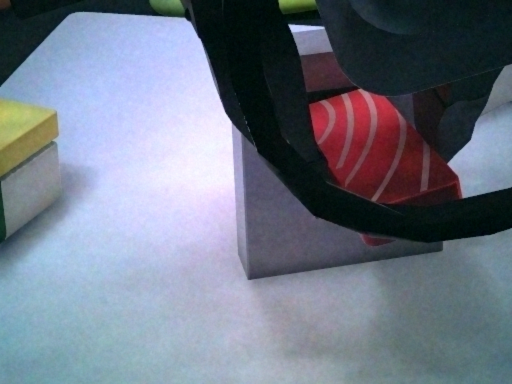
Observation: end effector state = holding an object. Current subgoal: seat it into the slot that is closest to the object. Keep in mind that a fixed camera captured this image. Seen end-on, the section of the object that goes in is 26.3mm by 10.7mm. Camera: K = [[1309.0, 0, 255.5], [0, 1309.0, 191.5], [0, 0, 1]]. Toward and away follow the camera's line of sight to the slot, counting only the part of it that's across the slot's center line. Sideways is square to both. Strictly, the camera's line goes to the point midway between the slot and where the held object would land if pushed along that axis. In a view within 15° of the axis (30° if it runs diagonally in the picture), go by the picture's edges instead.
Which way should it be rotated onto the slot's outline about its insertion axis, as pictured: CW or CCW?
CW
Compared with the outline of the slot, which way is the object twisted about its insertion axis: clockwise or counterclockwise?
It's twisted counterclockwise.
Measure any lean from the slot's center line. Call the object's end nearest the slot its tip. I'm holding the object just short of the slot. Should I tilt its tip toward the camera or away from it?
Toward the camera.
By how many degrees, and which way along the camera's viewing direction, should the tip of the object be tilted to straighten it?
6° toward the camera
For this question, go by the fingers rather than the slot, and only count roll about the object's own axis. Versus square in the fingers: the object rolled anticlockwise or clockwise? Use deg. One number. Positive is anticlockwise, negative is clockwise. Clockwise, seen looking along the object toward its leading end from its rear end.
-1
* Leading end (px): [334, 113]
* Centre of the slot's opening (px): [332, 108]
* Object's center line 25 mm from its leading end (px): [358, 143]
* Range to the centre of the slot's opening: 38.8 cm
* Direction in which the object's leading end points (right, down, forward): [-0.20, -0.38, 0.90]
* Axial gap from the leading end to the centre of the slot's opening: 2.4 mm
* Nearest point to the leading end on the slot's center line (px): [334, 111]
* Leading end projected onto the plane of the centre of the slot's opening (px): [332, 109]
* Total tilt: 7°
